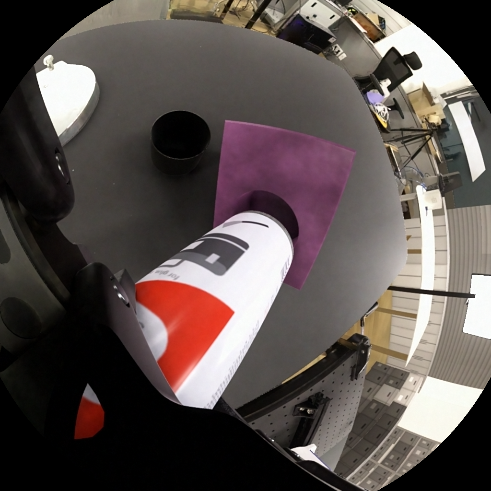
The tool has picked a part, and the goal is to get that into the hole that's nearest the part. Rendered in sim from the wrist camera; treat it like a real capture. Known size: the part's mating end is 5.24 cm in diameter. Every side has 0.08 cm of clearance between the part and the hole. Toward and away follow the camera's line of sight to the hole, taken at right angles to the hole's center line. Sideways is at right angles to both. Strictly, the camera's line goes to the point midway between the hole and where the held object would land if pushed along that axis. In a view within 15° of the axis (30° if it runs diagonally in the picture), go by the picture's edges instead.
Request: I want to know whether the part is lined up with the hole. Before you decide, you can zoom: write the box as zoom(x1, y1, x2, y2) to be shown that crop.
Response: zoom(110, 140, 360, 390)
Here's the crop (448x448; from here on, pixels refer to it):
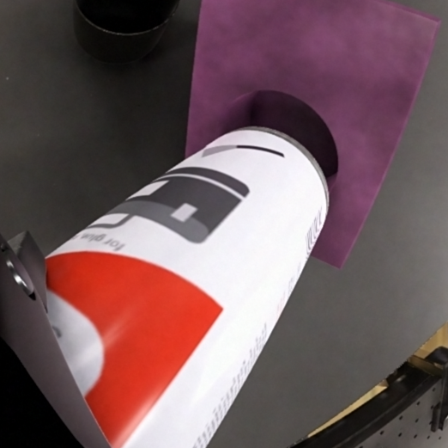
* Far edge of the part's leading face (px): x=226, y=227

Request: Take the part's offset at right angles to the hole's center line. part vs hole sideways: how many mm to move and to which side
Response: 7 mm, left

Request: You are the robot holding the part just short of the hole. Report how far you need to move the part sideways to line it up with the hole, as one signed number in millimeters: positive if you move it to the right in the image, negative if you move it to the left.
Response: -7 mm
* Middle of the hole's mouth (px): x=271, y=156
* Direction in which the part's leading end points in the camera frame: [0.42, -0.43, 0.80]
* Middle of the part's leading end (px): x=262, y=192
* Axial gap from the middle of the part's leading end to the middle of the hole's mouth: 12 mm

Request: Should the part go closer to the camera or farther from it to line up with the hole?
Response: Closer

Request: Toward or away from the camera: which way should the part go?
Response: Toward the camera
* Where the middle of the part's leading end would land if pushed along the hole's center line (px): x=274, y=178

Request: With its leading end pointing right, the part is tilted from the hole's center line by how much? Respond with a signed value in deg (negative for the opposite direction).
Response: -1
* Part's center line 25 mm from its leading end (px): x=233, y=225
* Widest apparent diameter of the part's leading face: 136 px
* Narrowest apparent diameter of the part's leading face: 111 px

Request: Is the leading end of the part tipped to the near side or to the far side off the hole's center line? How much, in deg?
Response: 4° to the far side
